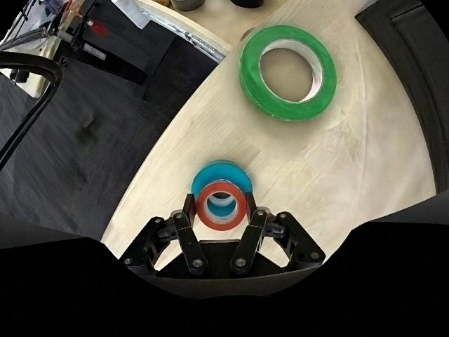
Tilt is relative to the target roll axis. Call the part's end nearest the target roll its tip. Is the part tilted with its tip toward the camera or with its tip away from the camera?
It's tilted 12° with its tip away from the camera.
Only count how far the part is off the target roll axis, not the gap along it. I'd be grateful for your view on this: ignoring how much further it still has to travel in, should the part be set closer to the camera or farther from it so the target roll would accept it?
closer
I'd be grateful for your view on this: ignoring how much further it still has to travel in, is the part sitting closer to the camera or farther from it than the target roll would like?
farther
